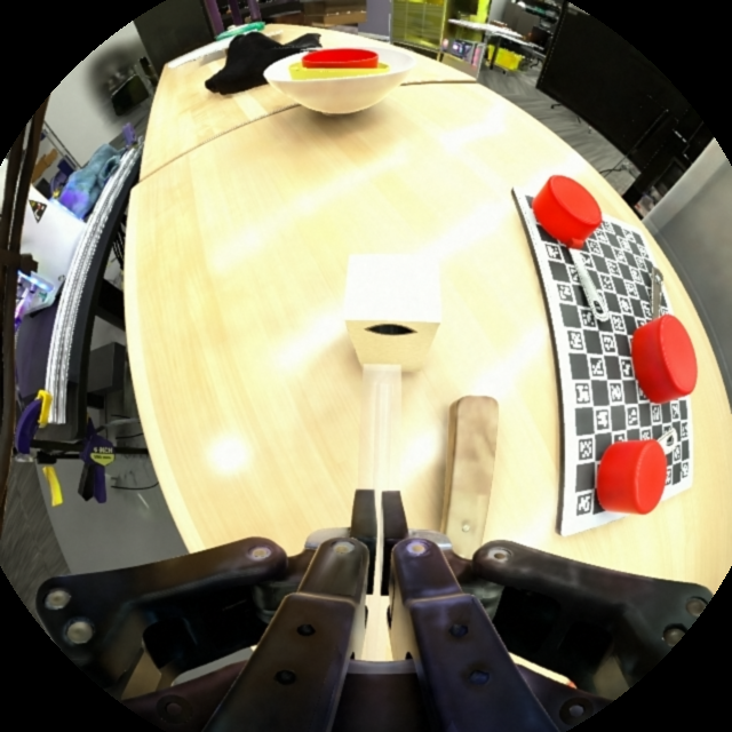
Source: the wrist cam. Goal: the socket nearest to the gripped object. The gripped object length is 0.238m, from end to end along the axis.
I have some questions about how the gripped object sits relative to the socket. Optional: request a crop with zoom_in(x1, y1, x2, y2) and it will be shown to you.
zoom_in(260, 270, 530, 540)
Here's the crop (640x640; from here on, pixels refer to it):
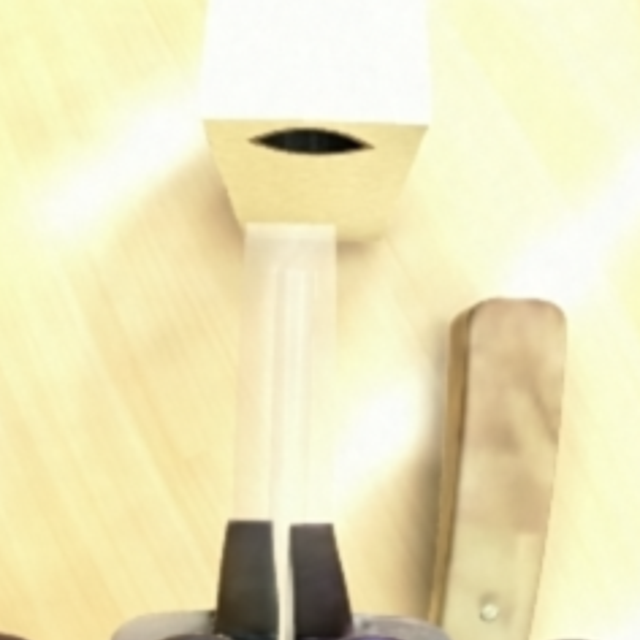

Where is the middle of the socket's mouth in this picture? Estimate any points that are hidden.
(311, 142)

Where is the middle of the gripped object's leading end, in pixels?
(290, 223)

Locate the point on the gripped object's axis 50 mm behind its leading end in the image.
(282, 532)

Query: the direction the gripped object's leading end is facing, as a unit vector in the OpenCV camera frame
[0.02, -1.00, 0.01]

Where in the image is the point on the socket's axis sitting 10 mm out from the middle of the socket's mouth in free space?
(309, 199)

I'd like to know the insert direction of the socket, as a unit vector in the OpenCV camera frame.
[0.05, -0.97, 0.26]

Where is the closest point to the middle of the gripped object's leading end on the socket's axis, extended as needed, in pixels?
(308, 232)

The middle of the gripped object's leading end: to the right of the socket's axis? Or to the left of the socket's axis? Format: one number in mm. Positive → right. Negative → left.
-2.8

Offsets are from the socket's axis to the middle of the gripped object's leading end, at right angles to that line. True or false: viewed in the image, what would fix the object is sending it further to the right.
True

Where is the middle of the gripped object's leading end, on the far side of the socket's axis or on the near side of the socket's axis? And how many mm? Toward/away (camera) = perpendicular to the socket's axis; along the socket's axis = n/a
Near side, 5.1 mm

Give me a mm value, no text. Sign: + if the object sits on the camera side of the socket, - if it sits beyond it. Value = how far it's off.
5.1

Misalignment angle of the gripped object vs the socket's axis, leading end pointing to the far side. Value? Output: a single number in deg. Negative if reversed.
-14

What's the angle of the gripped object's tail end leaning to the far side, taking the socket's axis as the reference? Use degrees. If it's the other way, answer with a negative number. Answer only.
14

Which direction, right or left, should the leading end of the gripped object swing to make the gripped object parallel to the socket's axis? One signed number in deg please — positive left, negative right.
-1

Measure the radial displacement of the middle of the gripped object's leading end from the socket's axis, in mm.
5.8 mm
